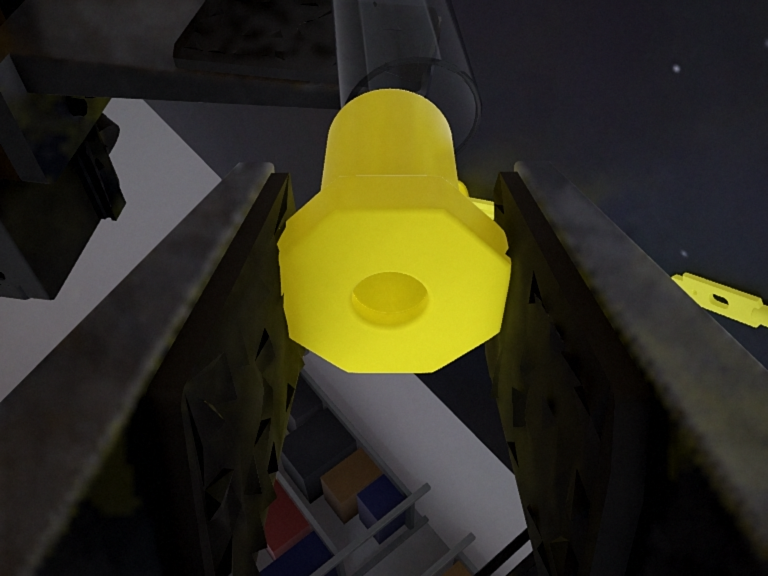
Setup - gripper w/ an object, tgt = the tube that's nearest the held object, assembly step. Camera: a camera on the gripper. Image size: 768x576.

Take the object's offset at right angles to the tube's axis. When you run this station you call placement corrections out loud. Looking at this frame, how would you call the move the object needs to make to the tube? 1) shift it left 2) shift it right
2
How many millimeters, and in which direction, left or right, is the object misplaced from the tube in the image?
3 mm, left
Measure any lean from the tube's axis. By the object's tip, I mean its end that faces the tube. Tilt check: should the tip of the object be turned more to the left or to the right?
left
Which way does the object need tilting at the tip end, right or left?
Left
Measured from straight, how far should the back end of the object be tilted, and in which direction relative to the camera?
8°, away from the camera
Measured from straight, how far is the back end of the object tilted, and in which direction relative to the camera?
8°, toward the camera
